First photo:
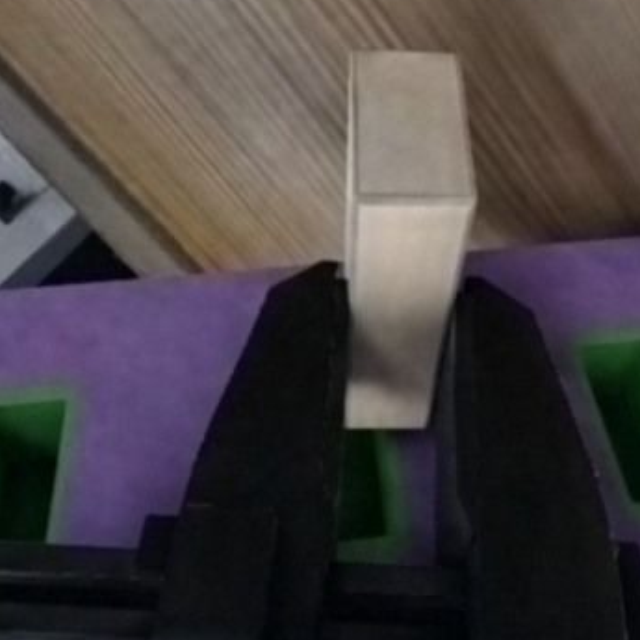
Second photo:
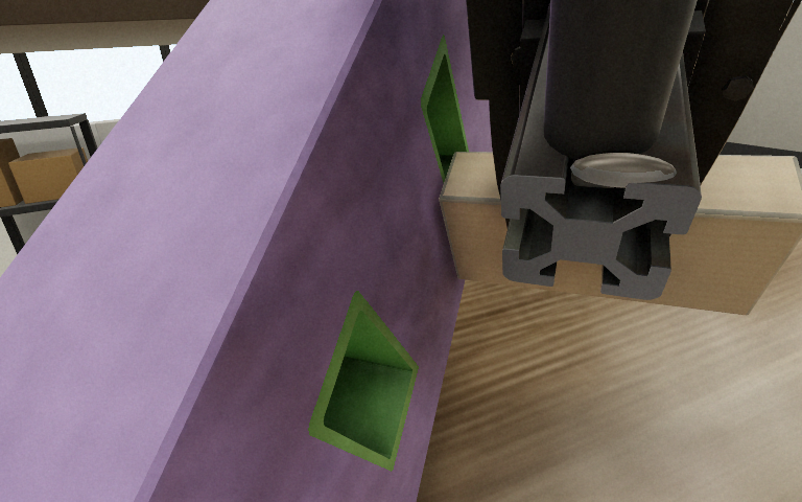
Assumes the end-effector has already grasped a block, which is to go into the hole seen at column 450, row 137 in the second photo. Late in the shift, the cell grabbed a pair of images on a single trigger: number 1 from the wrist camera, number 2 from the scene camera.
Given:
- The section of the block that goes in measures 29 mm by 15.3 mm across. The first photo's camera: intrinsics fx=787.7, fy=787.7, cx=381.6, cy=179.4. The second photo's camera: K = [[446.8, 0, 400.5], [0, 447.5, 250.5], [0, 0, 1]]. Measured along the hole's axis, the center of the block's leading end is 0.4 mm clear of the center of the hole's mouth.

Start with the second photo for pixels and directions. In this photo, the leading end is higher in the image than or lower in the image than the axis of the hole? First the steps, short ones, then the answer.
Leading end at (455, 218), hole at (450, 137)
Gap along the axis ≈ 0.4 mm
Pushed straight in, it lands at (453, 218)
Its miss has a component of 81.2 px down in the image
Scale that way ≈ 4.49 px/mm
Offset = 81.2 / 4.49 = 18.1 mm
Final answer: Lower
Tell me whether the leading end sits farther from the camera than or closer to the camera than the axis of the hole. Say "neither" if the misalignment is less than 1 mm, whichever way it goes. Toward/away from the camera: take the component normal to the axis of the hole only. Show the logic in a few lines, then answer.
The second photo: leading end at (455, 218), hole at (450, 137)
The first photo: leading end at (383, 357), hole at (341, 449)
Let g be the gap along the axis, d the offset away from the second photo's camera, and s the offset downward in the second photo
s ≈ 18.1 mm
In the second photo it looks 1.8 mm out along the axis: 0.96 g + 0.27 d - 0.03 s = 1.8
In the first photo it looks 7.4 mm across the axis (right is positive): -0.73 d + 0.68 s = 7.4
Solving: g = 0.5 mm, d = 6.7 mm
Final answer: Farther
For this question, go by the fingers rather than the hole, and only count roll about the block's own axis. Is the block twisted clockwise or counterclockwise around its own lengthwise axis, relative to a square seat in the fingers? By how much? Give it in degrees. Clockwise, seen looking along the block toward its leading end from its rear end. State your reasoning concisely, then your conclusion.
Across its leading end, its midline runs from (447, 243) to (462, 195)
Square in the fingers, that would run from (447, 242) to (462, 197)
So it's rolled about 4° counterclockwise
Final answer: 4° counterclockwise
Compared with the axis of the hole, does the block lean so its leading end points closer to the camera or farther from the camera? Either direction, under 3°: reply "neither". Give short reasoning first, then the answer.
If it were straight, the block would be seen about 75° from end-on
It's seen about 75° from end-on
Its rear end leans 75 - 75 = 0°
Final answer: neither
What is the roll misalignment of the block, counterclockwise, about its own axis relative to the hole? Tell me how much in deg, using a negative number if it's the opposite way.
-7
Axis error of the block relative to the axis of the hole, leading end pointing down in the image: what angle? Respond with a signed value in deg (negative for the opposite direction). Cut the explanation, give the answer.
0
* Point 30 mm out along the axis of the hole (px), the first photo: (344, 360)
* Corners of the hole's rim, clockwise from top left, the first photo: (287, 376), (376, 367), (402, 533), (299, 547)
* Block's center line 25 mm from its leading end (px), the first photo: (392, 278)
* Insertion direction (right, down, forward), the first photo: [-0.05, 0.68, 0.73]
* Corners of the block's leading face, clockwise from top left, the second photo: (453, 149), (469, 233), (456, 279), (436, 198)
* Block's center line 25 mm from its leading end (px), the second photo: (568, 226)
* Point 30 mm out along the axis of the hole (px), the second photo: (601, 136)
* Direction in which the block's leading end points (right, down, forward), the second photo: [-0.93, -0.10, 0.37]
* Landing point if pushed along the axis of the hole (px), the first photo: (383, 358)
